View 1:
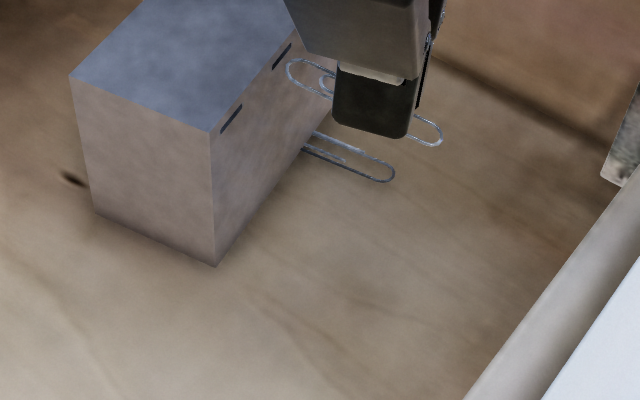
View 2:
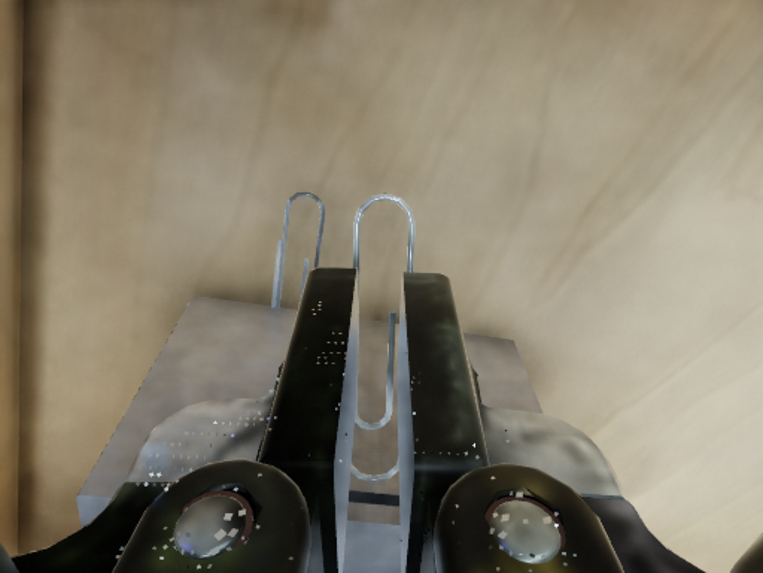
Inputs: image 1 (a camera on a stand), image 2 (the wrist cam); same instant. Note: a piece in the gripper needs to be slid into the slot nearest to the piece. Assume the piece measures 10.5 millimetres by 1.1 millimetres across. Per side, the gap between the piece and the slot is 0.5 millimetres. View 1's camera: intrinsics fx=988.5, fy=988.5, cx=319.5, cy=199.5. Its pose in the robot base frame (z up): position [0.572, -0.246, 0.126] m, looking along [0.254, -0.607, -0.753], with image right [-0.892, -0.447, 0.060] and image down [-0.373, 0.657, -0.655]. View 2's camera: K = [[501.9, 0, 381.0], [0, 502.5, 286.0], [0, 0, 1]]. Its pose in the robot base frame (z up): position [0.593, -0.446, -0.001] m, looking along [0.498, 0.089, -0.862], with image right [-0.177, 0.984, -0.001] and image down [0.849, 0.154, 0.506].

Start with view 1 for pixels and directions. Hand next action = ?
Tilt the piece's back end 4° toward the top of the picture and 16° toward the viewer, pivoting on its leading end. Move the piece 2 mm toward the top of the picture and 1 mm toward the viewer. Then guide it straight in.

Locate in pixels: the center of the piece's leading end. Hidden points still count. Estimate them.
(285, 64)

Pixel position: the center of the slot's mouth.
(281, 56)

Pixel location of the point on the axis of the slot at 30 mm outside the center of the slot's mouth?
(379, 93)

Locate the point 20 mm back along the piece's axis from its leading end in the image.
(350, 94)

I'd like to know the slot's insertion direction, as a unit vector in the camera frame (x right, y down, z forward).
[-0.89, -0.37, 0.25]

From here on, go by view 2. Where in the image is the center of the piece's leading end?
(373, 481)

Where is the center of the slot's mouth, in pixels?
(370, 498)

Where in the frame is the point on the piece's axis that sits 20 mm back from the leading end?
(376, 376)

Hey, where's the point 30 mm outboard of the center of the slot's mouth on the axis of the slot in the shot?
(406, 361)

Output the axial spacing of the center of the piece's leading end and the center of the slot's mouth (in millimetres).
1

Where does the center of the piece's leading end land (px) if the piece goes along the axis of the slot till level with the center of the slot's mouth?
(372, 487)

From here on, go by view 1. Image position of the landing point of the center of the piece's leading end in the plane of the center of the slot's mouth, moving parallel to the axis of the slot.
(281, 62)
